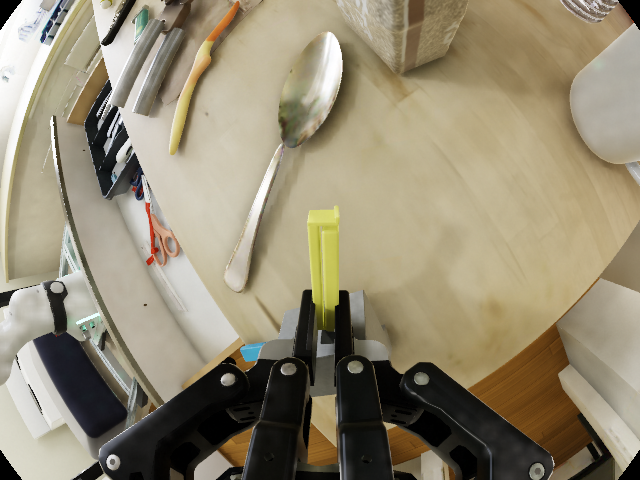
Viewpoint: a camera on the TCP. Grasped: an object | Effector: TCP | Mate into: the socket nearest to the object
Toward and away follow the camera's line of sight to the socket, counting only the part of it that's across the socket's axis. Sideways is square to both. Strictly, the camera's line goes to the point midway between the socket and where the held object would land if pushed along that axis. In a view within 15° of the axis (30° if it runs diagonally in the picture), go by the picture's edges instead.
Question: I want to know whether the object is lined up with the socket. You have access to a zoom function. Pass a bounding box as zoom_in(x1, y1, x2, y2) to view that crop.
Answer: zoom_in(200, 240, 370, 410)
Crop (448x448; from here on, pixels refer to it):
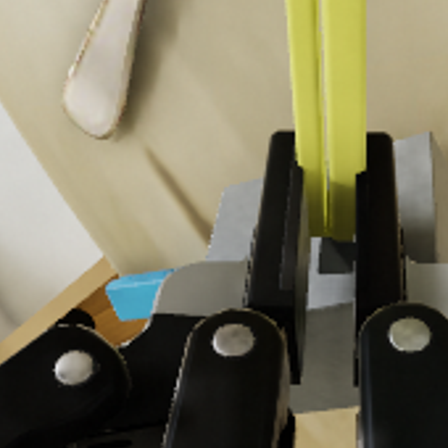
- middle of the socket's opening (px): [347, 245]
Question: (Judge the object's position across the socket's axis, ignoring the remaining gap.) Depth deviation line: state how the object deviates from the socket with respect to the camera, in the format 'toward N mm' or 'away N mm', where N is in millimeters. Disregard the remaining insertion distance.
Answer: toward 2 mm
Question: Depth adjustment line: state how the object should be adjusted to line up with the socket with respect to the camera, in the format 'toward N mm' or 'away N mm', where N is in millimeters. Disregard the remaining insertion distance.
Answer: away 2 mm
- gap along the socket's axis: 9 mm
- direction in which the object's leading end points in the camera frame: [0.04, 0.87, 0.50]
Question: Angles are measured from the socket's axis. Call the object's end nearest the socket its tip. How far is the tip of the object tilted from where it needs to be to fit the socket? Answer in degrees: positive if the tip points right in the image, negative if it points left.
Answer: -21°
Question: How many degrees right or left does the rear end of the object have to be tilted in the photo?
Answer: 21° left.
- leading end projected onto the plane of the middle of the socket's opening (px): [355, 250]
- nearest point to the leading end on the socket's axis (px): [326, 215]
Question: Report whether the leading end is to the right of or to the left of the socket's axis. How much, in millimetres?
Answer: 1 mm right
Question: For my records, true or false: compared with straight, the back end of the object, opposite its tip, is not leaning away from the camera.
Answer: True
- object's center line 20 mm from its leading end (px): [331, 135]
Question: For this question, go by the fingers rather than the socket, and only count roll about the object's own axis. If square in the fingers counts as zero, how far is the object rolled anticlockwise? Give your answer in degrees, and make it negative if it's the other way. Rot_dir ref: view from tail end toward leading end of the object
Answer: 0
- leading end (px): [334, 220]
